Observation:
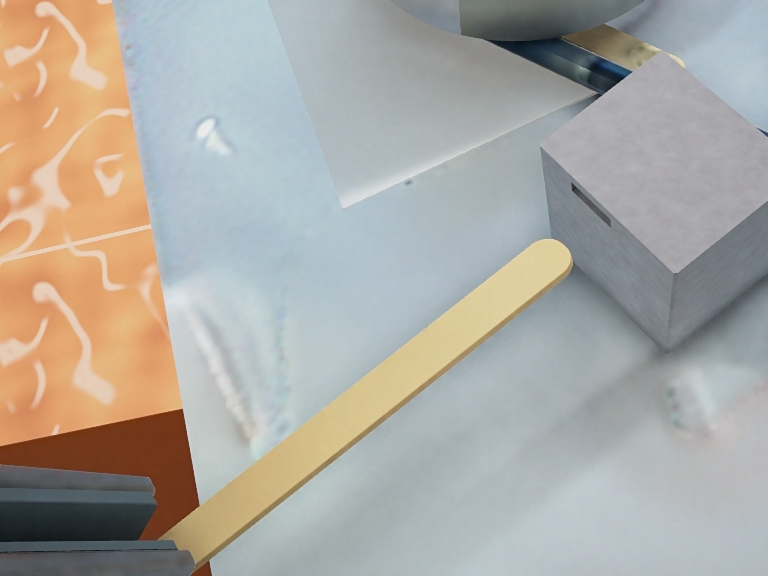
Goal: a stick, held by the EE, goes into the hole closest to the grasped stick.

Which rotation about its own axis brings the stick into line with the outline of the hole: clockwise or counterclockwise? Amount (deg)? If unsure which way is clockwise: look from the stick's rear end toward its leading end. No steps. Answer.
13.6° clockwise
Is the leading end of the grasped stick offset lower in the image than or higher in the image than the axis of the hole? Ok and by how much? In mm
3 mm lower
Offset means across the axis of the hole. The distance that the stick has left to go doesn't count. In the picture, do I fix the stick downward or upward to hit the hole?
Fix it upward in the picture.
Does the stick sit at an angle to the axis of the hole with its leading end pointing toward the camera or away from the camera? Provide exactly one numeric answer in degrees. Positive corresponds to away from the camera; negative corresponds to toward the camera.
-1.2
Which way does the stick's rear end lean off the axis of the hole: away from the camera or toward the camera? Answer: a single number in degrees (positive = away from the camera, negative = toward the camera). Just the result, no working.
1.2
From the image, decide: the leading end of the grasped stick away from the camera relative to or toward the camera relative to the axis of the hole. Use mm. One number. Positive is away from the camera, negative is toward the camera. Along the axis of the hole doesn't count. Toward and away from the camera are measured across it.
-1
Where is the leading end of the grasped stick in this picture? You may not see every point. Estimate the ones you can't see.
(565, 247)
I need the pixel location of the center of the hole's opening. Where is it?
(590, 204)
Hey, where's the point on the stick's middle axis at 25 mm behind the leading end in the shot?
(461, 329)
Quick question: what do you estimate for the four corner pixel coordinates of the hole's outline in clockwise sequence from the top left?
(571, 181), (610, 219), (610, 228), (571, 190)
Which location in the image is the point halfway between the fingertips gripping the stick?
(142, 564)
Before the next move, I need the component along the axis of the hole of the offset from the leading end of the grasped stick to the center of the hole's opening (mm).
9
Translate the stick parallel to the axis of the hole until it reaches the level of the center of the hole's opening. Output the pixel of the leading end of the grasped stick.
(603, 217)
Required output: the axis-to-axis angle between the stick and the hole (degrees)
1.2
